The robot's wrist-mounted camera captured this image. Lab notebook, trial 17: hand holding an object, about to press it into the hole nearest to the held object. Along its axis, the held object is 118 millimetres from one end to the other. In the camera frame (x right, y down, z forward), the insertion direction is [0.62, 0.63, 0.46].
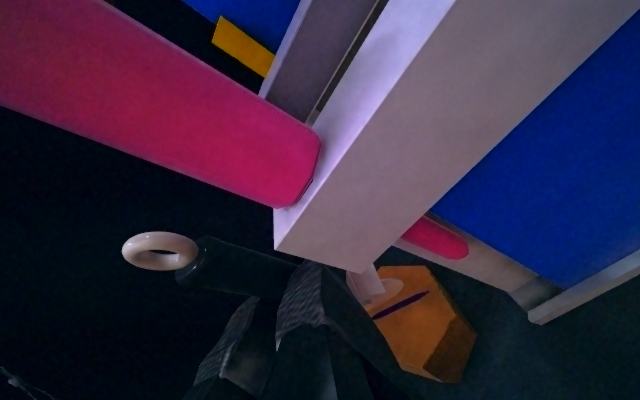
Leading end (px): (380, 304)
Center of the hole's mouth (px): (397, 306)
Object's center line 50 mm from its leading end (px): (331, 292)
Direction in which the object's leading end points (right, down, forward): [0.58, 0.43, 0.69]
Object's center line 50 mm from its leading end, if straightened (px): (326, 259)
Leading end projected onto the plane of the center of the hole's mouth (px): (391, 313)

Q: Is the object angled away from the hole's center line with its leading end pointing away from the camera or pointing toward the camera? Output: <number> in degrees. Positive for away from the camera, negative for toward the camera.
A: 15

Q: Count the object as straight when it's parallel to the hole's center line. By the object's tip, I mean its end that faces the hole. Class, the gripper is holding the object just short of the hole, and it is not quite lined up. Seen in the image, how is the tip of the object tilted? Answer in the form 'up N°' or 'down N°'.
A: up 9°

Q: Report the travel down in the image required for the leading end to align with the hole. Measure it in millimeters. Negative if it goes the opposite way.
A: -5

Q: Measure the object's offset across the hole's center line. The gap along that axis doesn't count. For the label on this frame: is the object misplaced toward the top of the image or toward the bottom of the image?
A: Bottom
